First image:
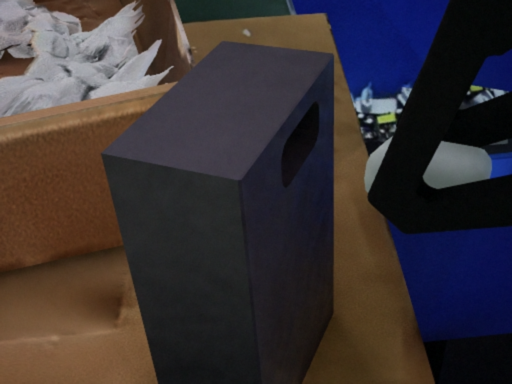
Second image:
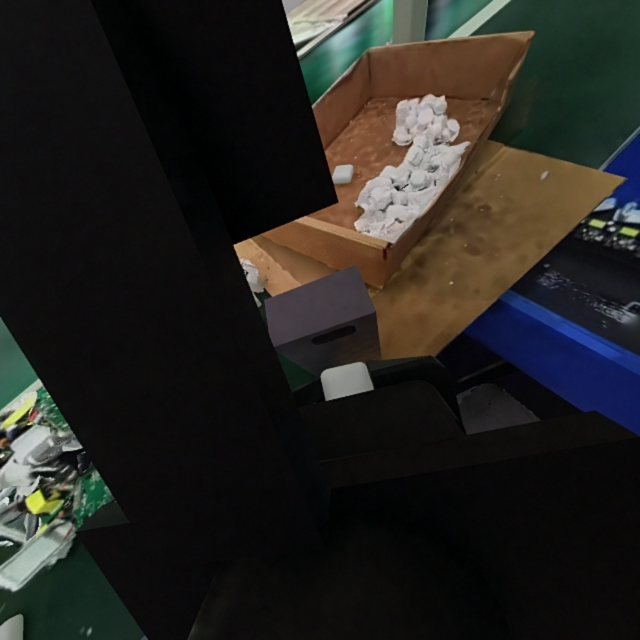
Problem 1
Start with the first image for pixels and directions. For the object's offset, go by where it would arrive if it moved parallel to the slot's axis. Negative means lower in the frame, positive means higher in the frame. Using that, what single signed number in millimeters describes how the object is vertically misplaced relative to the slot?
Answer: -2 mm
